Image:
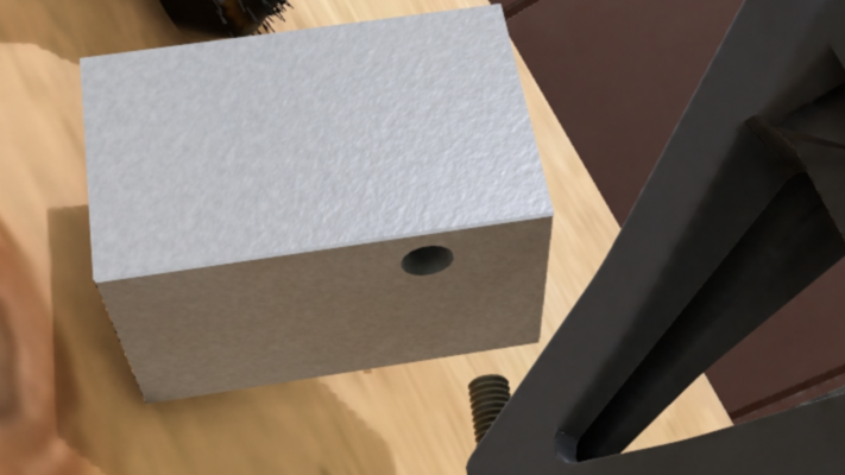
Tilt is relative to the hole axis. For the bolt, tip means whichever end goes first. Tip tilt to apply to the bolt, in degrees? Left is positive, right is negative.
+4°

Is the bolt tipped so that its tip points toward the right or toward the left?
Its tip points toward the right.

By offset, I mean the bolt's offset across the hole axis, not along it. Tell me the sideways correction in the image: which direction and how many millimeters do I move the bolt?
Left, 5.0 mm

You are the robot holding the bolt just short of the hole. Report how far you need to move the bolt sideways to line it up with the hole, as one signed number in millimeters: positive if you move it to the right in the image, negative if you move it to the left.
-5.0 mm

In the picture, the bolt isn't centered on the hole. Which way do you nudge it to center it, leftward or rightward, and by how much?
Leftward, 5.0 mm
